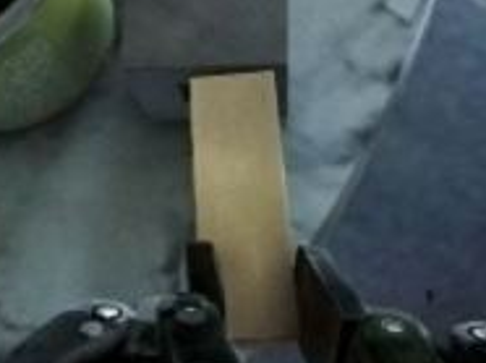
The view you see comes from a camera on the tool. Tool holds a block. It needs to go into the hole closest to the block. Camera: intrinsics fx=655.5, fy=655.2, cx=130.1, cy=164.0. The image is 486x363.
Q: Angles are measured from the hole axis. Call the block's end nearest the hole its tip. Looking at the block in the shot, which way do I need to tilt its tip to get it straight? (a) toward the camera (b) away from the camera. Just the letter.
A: a

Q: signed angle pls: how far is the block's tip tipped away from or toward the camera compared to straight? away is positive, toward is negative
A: +7°

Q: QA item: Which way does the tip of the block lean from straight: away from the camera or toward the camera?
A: The tip leans 7° away from the camera.

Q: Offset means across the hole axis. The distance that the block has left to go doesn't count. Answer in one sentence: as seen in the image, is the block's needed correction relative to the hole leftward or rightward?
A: Its needed correction is leftward.

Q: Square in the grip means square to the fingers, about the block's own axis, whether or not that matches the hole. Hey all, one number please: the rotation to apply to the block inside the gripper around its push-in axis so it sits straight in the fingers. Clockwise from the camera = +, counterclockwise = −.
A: 11°

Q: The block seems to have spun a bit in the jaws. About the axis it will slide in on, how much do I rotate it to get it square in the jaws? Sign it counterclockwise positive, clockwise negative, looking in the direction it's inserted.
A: -11°

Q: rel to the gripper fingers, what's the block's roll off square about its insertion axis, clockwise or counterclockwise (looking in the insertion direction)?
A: counterclockwise

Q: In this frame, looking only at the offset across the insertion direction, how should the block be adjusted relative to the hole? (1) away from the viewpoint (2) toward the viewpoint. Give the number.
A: 1

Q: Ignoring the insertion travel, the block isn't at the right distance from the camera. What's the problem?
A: It's too close to the camera.

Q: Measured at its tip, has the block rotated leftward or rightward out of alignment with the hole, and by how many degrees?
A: Leftward, 5°

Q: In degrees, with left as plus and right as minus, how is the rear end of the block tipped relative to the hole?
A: -5°
